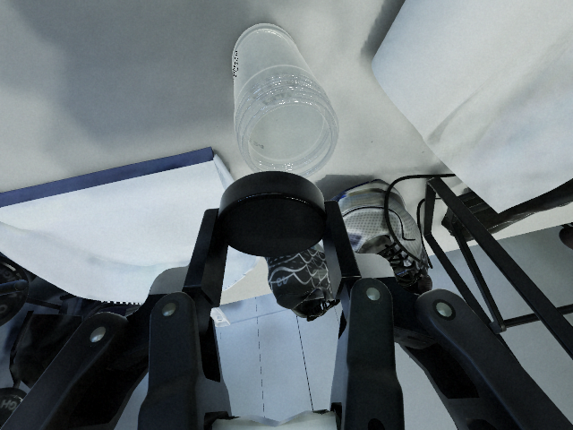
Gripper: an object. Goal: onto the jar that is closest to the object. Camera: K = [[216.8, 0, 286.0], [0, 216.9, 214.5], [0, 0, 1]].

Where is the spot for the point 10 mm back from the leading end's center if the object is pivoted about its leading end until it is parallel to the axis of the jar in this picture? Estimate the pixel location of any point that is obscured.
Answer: (275, 226)
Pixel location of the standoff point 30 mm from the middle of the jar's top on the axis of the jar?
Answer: (305, 198)
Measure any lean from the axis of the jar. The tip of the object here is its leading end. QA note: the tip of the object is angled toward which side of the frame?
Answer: Right
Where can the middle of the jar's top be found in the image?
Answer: (290, 148)
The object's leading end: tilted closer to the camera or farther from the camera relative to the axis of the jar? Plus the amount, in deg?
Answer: 1.1 degrees farther
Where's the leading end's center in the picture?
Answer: (273, 210)
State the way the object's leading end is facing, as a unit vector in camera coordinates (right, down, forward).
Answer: [-0.05, -0.79, 0.62]
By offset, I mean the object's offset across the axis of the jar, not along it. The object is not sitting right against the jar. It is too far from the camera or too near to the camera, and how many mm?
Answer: Too far from the camera, by 22.8 mm.
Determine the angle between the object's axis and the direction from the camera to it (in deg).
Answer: 50.6
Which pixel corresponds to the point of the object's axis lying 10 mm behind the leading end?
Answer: (273, 227)
